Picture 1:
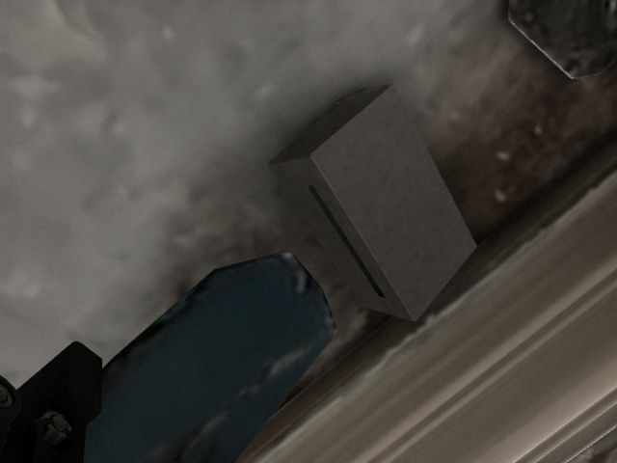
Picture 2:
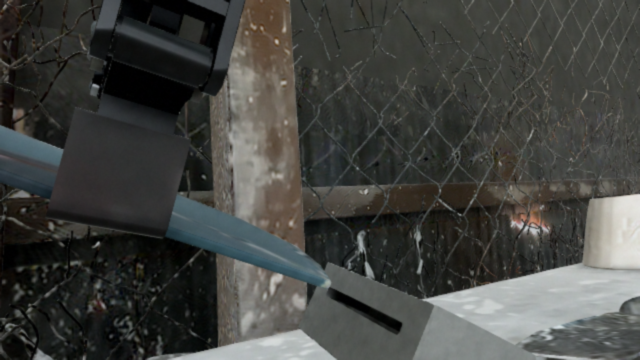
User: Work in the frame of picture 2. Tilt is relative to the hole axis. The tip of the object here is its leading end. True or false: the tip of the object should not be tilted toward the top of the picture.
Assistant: True
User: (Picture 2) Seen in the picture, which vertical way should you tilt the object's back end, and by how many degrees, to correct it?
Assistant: Up, 5°
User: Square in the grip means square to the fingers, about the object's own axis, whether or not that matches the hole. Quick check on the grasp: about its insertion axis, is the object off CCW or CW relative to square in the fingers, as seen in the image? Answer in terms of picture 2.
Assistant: CW
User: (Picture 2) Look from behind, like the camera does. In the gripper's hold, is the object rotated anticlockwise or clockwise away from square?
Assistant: It's rotated clockwise by 6 degrees.
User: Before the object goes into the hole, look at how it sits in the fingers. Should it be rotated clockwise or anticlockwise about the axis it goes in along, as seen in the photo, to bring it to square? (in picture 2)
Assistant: It should be rotated anticlockwise.
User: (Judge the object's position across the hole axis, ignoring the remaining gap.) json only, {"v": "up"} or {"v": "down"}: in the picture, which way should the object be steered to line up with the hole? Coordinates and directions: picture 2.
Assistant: {"v": "down"}
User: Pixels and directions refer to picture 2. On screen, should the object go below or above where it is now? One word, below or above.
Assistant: below
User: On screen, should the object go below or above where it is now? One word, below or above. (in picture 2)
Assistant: below
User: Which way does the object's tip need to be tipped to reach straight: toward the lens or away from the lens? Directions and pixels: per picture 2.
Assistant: Toward the lens, by 3°.
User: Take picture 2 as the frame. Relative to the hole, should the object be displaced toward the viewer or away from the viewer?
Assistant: Toward the viewer
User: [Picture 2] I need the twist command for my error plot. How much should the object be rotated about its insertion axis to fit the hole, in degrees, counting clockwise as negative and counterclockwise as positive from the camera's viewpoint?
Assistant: 10°
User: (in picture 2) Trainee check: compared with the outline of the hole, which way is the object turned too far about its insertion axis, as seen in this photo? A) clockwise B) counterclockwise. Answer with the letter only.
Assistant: A
